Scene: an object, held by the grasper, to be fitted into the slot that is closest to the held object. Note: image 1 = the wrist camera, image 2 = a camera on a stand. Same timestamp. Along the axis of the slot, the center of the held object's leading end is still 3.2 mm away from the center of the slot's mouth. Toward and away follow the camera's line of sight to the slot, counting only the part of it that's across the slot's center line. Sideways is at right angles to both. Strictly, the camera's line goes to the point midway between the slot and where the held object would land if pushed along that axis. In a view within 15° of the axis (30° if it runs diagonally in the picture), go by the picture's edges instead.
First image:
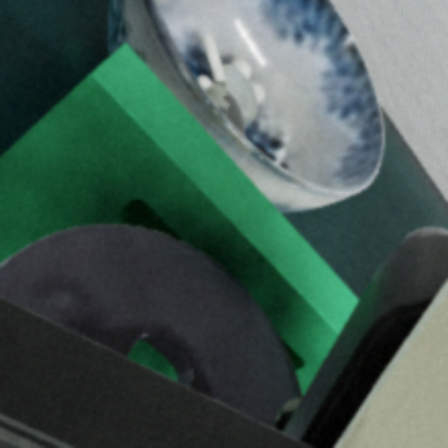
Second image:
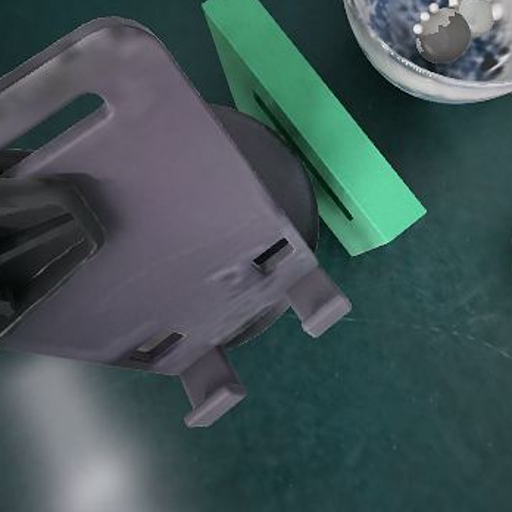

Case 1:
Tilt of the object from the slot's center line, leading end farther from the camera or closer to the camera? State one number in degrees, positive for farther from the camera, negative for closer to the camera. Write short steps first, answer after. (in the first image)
Leading end at (234, 286)
20 mm back along its center line: (202, 342)
If it were straight, that would be at (206, 339)
The difference has a component of 3.8 px farther from the camera
At about 2.91 px/mm, that's 3.8 / 2.91 = 1.3 mm
Its back end leans asin(1.3 / 20) = 4° that way, so its leading end points closer to the camera
Answer: -4
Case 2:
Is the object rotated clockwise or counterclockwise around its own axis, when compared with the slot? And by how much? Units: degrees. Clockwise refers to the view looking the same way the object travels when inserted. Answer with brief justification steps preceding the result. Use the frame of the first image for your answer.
Across its leading end, its midline runs from (203, 255) to (263, 316)
Matched to the slot, that would run from (202, 255) to (264, 316)
So it's rolled about 1° clockwise
Answer: 1° clockwise
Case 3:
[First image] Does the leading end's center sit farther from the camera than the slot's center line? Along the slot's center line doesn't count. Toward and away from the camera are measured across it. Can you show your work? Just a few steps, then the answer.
The first image: leading end at (234, 286), slot at (216, 293)
The second image: leading end at (294, 151), slot at (301, 155)
Let g be the gap along the axis, d the offset away from the first image's camera, and s the offset to the right in the first image
s ≈ 3.1 mm
In the first image it looks -3.6 mm out along the axis: 0.7 g + 0.71 d - 0.01 s = -3.6
In the second image it looks 1.4 mm out along the axis: 0.98 g + 0.17 d - 0.13 s = 1.4
Solving: g = 3.3 mm, d = -8.3 mm
Answer: No
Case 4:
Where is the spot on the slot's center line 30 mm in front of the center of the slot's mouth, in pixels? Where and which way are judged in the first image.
(171, 374)
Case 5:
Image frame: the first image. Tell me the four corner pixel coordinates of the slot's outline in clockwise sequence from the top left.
(113, 214), (138, 195), (308, 364), (282, 376)
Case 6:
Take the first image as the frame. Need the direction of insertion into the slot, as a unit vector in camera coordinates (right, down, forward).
[0.18, -0.65, 0.74]
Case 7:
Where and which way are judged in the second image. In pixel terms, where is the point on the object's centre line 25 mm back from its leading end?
(237, 194)
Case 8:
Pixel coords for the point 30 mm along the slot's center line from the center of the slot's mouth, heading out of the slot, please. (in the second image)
(236, 201)
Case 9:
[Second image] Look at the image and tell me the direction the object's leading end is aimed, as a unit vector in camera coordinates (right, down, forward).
[0.78, -0.61, 0.11]
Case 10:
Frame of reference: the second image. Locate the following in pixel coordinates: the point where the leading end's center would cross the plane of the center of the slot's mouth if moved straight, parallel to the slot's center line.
(301, 146)
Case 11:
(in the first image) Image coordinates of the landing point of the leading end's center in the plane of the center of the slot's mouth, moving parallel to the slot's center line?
(238, 279)
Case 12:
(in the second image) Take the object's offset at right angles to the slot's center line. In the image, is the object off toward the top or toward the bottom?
Top
